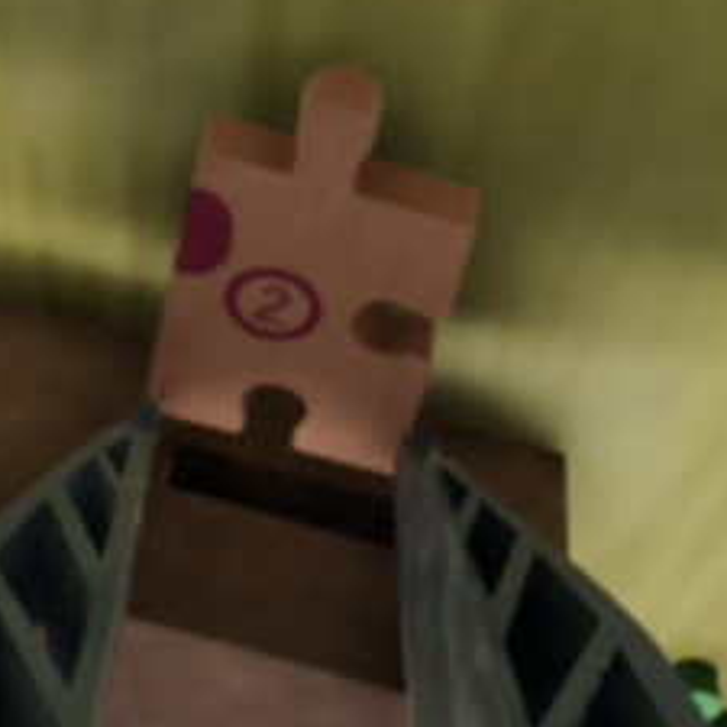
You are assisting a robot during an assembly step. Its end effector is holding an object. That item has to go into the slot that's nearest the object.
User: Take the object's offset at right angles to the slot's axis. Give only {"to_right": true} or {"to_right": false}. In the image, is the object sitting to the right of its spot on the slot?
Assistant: {"to_right": false}

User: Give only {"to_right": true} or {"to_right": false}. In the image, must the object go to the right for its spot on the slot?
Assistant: {"to_right": true}

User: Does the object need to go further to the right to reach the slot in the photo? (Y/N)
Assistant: Y

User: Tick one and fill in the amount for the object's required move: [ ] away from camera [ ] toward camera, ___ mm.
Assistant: Toward camera, 2 mm

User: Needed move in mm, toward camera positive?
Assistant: 2 mm

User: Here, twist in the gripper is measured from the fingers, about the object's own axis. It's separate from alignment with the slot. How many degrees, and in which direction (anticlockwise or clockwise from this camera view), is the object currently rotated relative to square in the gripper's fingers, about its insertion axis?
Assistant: 8°, clockwise

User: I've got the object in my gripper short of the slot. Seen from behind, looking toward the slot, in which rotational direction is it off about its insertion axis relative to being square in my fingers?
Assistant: Clockwise

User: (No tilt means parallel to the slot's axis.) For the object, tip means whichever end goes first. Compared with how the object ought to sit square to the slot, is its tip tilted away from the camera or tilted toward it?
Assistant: Away from the camera

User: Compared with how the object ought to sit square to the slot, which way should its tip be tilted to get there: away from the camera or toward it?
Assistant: Toward it
